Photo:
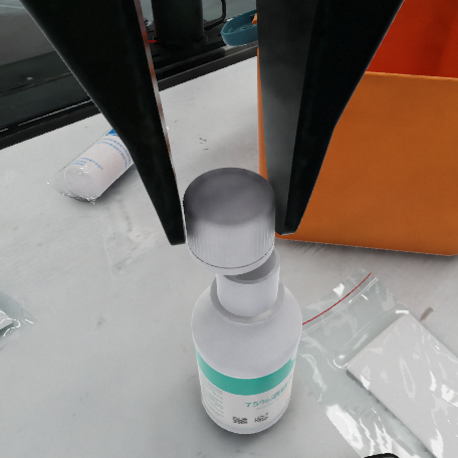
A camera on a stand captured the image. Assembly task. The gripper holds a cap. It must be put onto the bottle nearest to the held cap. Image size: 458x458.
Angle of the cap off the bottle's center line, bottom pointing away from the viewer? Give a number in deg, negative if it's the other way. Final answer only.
3
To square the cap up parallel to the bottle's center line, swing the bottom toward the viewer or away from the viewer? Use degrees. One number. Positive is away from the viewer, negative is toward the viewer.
-3
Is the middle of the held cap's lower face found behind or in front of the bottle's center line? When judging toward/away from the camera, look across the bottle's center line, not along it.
in front
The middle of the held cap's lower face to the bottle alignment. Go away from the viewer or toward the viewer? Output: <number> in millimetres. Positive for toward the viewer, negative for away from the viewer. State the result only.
-3.2
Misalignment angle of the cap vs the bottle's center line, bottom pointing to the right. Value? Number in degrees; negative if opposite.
0
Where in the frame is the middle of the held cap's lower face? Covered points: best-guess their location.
(231, 240)
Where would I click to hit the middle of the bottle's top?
(248, 258)
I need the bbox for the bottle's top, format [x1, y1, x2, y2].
[215, 235, 280, 284]
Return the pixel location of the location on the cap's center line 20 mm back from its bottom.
(229, 195)
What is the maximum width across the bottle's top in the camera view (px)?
65 px
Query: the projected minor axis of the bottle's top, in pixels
49 px
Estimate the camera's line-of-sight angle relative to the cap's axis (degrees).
41°
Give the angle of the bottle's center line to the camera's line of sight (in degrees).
42°
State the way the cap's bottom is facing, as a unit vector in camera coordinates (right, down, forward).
[-0.02, 0.72, 0.69]
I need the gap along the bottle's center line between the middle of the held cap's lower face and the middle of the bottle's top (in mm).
12.4 mm
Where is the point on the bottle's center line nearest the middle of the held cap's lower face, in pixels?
(248, 233)
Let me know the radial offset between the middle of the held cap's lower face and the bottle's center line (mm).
6.5 mm
